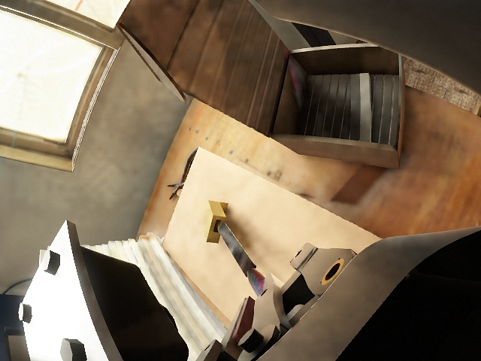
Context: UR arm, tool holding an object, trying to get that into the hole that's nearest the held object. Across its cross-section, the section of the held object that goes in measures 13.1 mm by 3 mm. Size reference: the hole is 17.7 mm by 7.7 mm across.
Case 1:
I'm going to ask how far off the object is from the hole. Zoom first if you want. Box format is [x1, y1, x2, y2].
[150, 180, 250, 280]
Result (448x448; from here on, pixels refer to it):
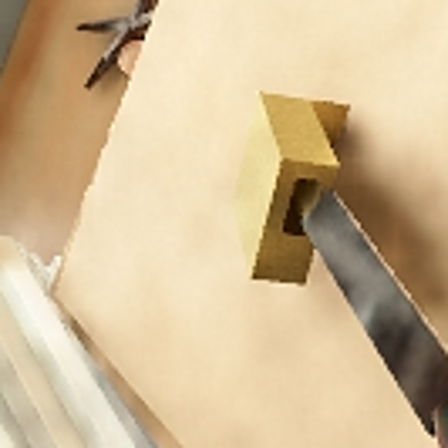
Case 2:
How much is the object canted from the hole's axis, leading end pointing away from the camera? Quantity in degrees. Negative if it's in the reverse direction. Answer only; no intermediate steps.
+5
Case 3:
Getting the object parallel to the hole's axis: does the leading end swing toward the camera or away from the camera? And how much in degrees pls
toward, 5°
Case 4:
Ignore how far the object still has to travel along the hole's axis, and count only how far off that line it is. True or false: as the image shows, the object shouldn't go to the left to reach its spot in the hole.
False
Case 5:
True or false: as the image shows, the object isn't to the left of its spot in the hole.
True
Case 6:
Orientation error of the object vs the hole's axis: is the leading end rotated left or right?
left
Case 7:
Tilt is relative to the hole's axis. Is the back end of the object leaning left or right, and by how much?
Right, 5°
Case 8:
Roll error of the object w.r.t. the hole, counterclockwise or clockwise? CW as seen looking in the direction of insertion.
clockwise
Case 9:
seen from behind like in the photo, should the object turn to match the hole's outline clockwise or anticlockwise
anticlockwise
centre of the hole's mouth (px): [302, 207]
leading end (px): [317, 207]
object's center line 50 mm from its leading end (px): [372, 290]
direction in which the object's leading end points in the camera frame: [-0.32, -0.21, 0.92]
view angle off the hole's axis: 31°
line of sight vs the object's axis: 27°
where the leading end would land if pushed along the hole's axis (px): [317, 205]
